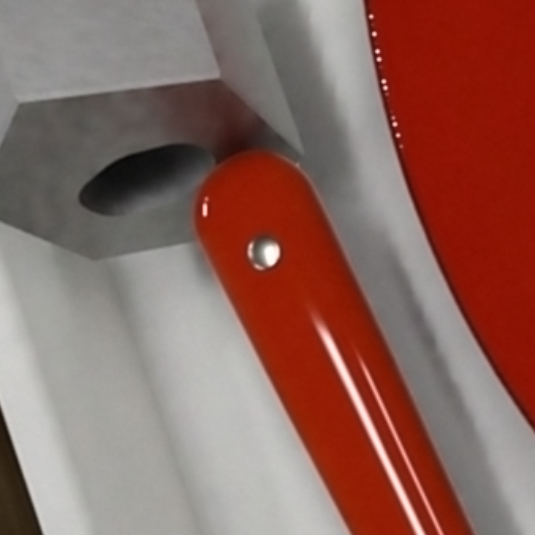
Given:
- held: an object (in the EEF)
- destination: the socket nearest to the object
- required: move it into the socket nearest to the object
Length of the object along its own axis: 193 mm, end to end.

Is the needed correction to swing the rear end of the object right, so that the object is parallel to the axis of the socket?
no
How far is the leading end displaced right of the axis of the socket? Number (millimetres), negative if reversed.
+11.9
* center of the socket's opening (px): (148, 181)
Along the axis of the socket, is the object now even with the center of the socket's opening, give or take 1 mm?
yes
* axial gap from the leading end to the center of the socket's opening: 0.4 mm
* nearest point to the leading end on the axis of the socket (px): (149, 184)
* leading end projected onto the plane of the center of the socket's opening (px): (230, 160)
